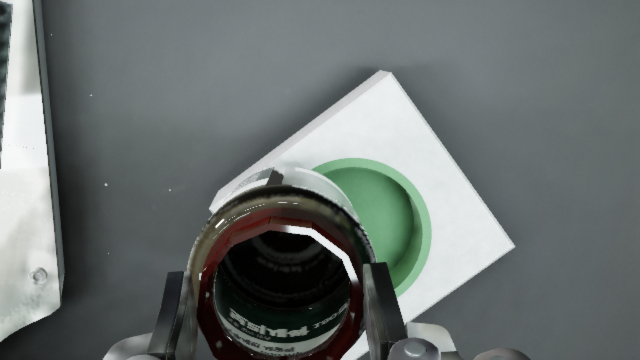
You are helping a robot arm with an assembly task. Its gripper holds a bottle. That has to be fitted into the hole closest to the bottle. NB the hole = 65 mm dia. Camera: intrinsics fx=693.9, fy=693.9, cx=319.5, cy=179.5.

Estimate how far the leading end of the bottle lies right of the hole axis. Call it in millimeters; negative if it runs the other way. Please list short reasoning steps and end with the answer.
Leading end at (287, 235), hole at (352, 236)
Gap along the axis ≈ 5.5 mm
Pushed straight in, it lands at (288, 231)
Its miss has a component of 63.0 px left
Scale that way ≈ 2.18 px/mm
Offset = 63.0 / 2.18 = 28.9 mm
Answer: -28.9
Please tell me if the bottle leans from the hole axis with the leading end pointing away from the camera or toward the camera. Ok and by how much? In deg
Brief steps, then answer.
If it were straight, the bottle would be seen about 15° from end-on
It's seen about 10° from end-on
Its back end leans 15 - 10 = 5° toward the camera, so its leading end points away from the camera
Answer: away, 5°
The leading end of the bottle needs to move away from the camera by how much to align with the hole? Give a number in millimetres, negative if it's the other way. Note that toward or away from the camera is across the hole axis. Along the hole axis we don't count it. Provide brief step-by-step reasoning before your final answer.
Leading end at (287, 235), hole at (352, 236)
Gap along the axis ≈ 5.5 mm
Pushed straight in, it lands at (288, 231)
Its miss has a component of 14.2 px toward the camera
Scale that way ≈ 2.11 px/mm
Offset = 14.2 / 2.11 = 6.7 mm
Answer: 6.7
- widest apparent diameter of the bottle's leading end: 134 px
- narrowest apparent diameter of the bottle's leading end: 131 px
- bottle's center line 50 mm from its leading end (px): (285, 259)
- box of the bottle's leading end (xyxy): [220, 168, 354, 300]
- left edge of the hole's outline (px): (282, 247)
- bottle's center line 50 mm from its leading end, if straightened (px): (287, 269)
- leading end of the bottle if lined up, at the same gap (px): (353, 239)
